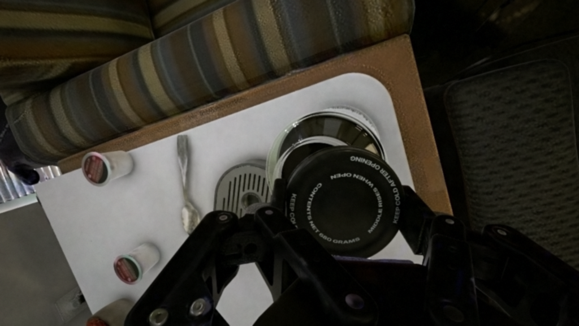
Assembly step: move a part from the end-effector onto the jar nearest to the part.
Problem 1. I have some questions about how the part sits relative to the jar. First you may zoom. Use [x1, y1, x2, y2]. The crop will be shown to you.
[250, 70, 500, 320]
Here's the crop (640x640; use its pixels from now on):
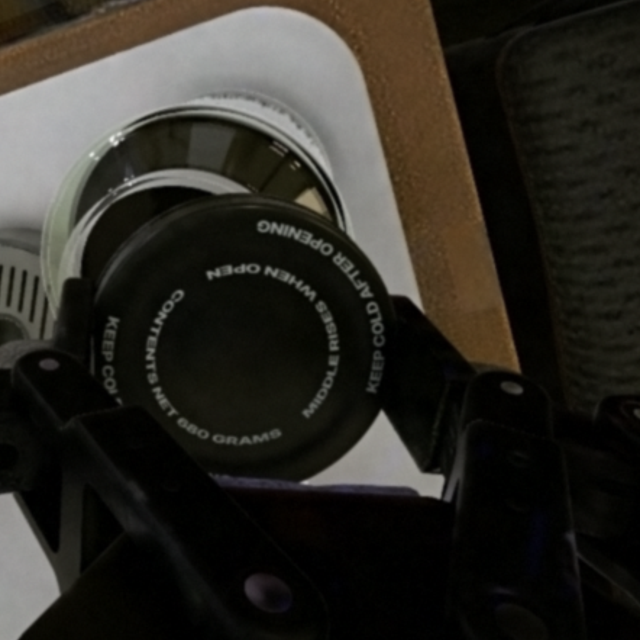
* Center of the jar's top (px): (174,298)
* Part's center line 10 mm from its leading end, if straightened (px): (231,357)
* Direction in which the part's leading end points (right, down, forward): [0.00, -0.23, 0.97]
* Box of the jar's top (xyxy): [58, 178, 299, 411]
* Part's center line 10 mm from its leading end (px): (242,358)
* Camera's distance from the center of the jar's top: 17.8 cm
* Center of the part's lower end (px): (234,341)
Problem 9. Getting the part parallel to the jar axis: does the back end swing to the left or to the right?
Left
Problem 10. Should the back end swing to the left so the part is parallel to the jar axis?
Yes
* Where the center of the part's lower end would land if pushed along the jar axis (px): (238,320)
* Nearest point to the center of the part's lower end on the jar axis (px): (164,316)
